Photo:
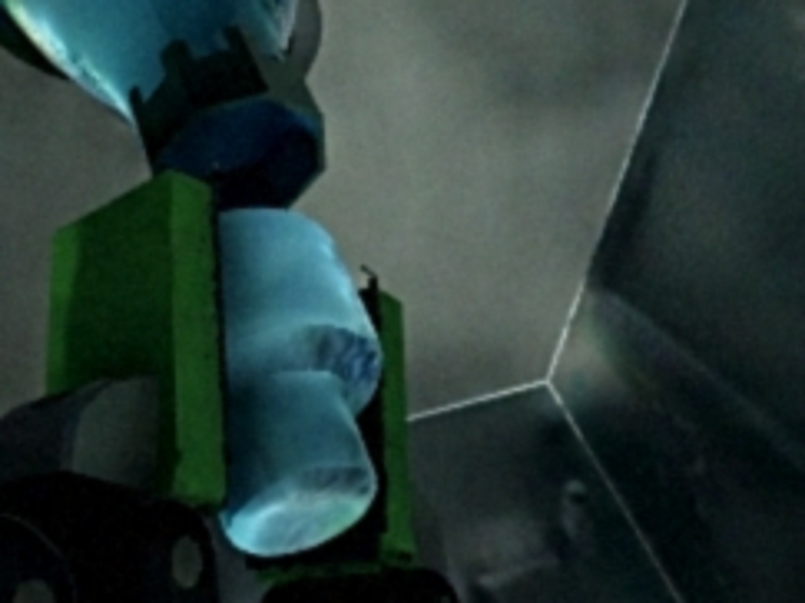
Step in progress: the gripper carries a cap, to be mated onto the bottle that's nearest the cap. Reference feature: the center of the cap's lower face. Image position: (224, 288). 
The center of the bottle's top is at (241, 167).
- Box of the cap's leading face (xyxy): [106, 202, 334, 363]
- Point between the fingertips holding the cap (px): (249, 257)
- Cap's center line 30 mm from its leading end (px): (290, 473)
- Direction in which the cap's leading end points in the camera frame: [-0.29, -0.62, 0.73]
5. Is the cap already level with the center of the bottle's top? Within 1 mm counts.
No
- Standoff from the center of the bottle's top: 15.4 mm
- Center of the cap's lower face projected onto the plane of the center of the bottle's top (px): (198, 213)
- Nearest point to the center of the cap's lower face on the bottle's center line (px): (271, 239)
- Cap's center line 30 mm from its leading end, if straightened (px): (288, 474)
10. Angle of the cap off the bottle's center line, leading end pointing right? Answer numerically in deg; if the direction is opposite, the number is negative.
-0.6
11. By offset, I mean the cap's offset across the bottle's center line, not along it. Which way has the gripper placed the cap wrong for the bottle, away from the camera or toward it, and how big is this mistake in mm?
Away from the camera, 6.5 mm.
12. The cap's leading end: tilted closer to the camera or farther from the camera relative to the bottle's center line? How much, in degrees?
Farther, 0.1°
